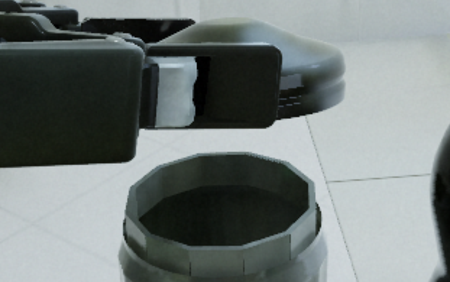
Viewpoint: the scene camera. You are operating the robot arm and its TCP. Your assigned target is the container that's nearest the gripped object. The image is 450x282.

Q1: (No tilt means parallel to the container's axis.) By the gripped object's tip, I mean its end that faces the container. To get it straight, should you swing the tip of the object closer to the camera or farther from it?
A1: farther

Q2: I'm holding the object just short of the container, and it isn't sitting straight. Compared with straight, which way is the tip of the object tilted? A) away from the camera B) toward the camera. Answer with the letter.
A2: B

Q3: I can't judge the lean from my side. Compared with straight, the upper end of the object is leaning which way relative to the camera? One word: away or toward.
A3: away

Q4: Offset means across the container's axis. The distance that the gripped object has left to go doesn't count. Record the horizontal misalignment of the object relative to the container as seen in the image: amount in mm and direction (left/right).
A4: 3.3 mm right

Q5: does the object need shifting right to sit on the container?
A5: no

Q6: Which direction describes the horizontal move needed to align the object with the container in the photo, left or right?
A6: Left
